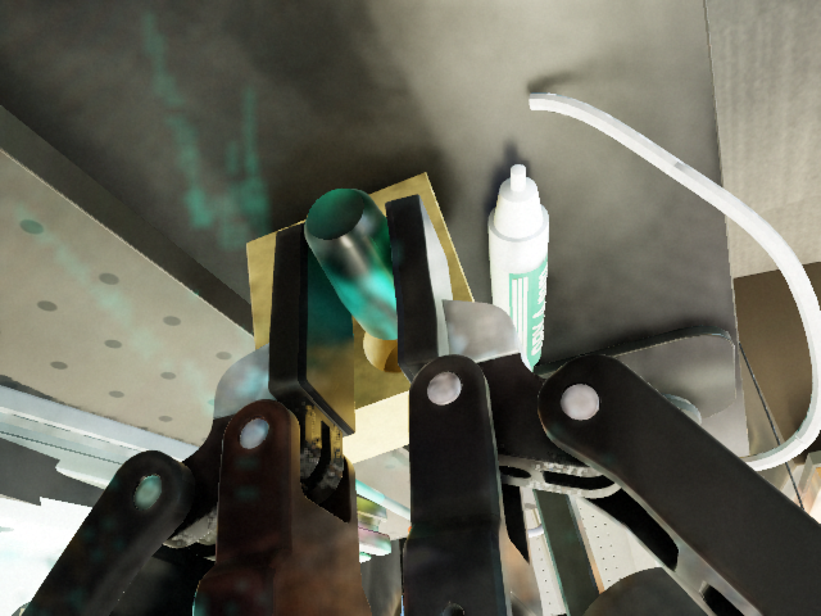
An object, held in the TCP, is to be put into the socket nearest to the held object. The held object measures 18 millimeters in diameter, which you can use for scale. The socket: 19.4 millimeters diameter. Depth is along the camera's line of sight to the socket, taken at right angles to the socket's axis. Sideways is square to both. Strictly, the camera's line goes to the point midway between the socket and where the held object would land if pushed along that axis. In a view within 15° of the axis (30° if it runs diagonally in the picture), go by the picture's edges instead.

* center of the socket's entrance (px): [402, 336]
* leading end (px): [394, 303]
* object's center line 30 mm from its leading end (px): [339, 227]
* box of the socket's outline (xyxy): [363, 301, 442, 372]
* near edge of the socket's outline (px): [420, 366]
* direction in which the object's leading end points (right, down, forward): [0.31, 0.46, 0.83]
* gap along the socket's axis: 10.0 mm
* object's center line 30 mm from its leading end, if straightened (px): [344, 214]
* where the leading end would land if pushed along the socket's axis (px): [407, 326]

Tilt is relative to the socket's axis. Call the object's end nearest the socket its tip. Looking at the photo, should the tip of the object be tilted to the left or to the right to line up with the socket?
To the left.

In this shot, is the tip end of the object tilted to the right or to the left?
It's tilted to the right.

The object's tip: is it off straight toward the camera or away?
Away, by 4°.

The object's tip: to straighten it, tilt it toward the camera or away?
Toward, by 4°.

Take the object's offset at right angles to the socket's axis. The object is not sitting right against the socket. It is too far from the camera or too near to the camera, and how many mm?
Too far from the camera, by 1.6 mm.

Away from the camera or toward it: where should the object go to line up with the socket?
Toward it
